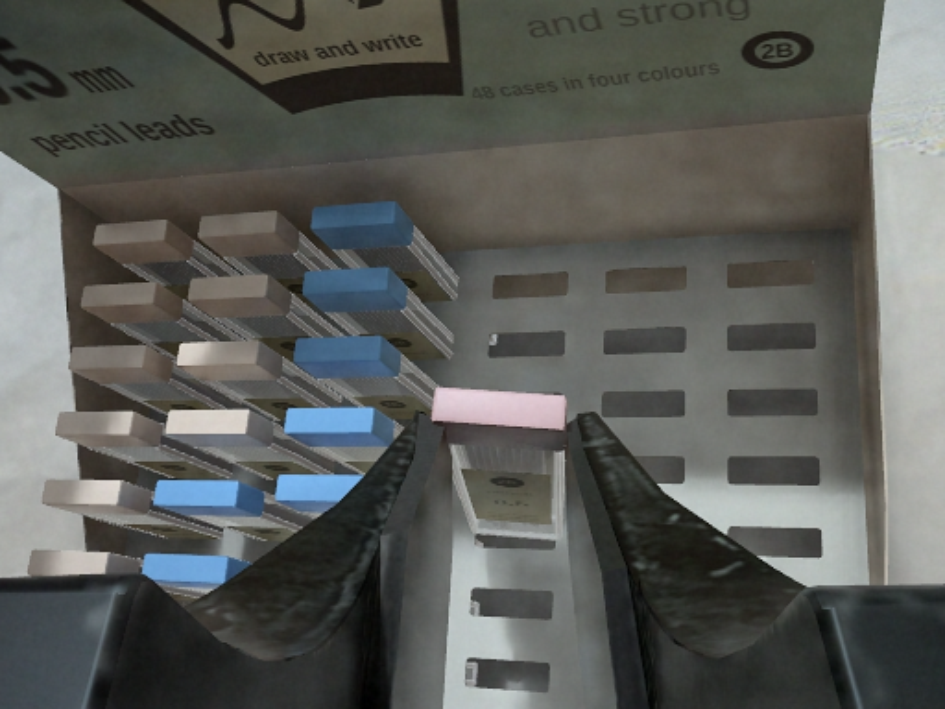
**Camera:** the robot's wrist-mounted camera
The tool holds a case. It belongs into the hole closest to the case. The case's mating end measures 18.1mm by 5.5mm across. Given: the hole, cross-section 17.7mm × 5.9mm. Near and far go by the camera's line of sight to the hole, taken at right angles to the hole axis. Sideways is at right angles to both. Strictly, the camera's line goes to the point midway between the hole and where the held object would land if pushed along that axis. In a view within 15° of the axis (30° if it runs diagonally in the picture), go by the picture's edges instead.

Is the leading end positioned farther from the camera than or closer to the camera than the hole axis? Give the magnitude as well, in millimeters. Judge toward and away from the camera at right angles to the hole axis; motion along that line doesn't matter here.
closer, 2.3 mm
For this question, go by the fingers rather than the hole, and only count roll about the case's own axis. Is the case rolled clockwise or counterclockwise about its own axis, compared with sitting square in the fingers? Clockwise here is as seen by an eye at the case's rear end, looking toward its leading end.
clockwise
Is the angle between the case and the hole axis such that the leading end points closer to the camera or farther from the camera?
farther
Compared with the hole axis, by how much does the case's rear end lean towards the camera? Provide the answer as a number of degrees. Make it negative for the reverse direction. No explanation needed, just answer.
10
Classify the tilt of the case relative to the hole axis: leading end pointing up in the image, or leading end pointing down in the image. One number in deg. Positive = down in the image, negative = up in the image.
9
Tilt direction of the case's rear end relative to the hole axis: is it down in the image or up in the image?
up
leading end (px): [517, 524]
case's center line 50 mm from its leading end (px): [506, 455]
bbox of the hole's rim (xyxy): [473, 519, 557, 550]
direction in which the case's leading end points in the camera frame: [0.07, 0.37, 0.93]
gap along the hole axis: 9.4 mm
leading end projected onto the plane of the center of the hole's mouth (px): [529, 532]
